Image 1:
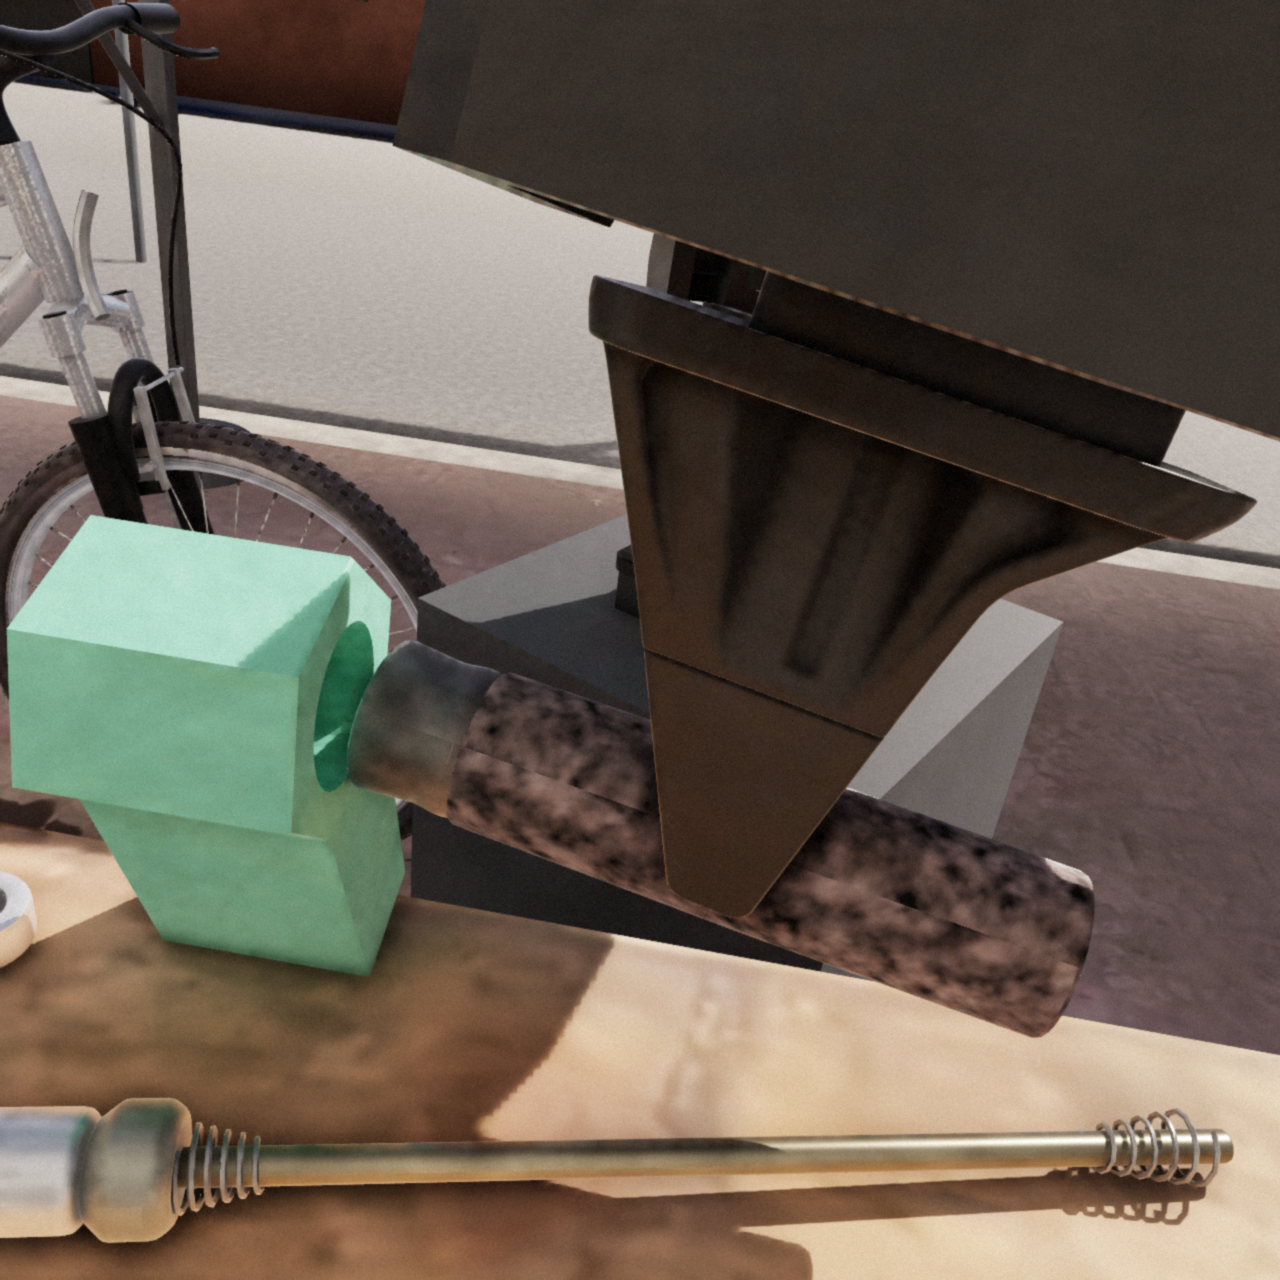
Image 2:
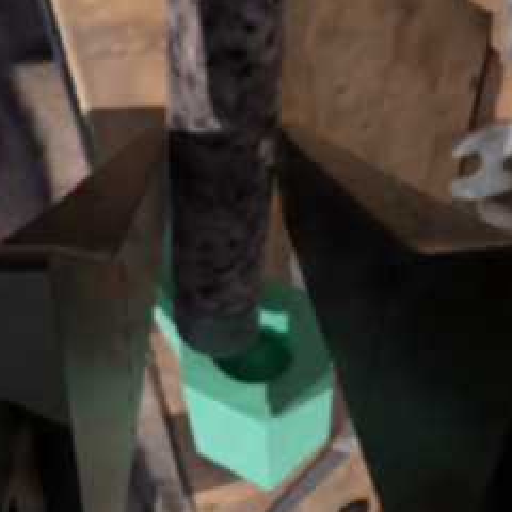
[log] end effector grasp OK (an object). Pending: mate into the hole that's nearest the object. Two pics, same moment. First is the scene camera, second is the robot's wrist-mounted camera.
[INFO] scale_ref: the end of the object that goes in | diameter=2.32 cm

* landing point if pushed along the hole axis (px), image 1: [363, 708]
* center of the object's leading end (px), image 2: [216, 321]
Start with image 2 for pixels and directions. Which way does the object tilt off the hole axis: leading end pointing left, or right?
left
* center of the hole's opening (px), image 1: [345, 706]
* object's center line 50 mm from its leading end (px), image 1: [705, 830]
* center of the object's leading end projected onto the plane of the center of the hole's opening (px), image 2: [217, 325]
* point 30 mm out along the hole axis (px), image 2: [243, 260]
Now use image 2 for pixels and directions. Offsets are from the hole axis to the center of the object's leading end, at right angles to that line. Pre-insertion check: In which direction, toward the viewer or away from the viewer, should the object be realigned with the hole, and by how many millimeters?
Toward the viewer, 3 mm
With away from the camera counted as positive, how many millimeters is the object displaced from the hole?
3 mm
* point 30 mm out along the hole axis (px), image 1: [560, 742]
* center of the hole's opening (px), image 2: [250, 335]
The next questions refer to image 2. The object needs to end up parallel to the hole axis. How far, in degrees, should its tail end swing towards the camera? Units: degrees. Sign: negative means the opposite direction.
8.4
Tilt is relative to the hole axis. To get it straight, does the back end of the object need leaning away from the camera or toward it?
Toward the camera
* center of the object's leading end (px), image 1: [379, 710]
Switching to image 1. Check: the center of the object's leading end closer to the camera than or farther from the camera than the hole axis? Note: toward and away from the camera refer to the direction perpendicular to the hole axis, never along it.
farther
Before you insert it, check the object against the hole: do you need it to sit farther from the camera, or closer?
Closer
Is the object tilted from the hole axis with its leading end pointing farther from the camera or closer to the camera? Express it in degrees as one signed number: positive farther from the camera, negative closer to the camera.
2.9
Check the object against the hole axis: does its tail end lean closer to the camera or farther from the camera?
closer
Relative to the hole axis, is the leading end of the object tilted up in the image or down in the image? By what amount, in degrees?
up, 10.2°
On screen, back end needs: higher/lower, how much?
Higher, 10.2°
